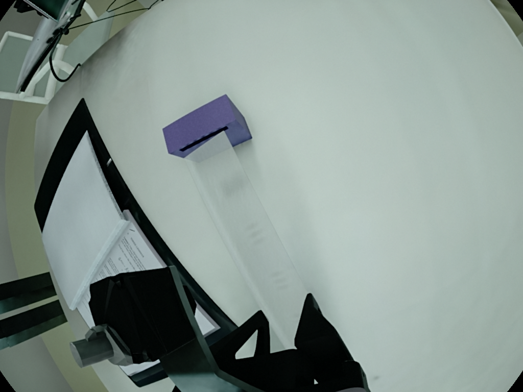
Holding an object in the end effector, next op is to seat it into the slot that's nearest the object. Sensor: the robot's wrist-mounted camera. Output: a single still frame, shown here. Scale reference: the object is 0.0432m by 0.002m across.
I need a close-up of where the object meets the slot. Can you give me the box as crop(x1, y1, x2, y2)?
crop(120, 50, 400, 330)
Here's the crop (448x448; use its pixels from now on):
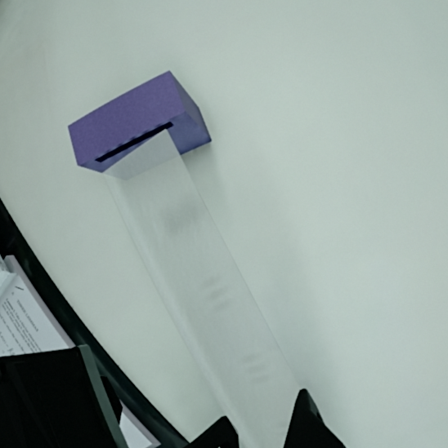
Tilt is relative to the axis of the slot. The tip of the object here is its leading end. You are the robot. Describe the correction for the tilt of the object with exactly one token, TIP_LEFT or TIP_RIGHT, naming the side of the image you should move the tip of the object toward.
TIP_RIGHT
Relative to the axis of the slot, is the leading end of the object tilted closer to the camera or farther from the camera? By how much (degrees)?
Farther, 1 degree
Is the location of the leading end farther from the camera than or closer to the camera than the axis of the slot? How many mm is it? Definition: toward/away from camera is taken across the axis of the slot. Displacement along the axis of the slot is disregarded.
Closer, 5.9 mm
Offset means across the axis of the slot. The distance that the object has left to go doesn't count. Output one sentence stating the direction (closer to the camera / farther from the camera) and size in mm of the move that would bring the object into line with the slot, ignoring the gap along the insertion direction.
Move it 5.9 mm farther from the camera.
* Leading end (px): (132, 152)
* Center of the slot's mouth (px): (133, 142)
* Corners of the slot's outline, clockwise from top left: (94, 160), (170, 121), (174, 125), (100, 162)
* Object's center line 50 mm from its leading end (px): (173, 237)
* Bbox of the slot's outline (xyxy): [94, 121, 174, 162]
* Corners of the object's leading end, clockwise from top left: (101, 173), (165, 129), (166, 129), (103, 173)
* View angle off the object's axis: 67 degrees
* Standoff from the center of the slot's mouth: 7.7 mm
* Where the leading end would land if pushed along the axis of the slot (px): (128, 139)
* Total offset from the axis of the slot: 6.2 mm
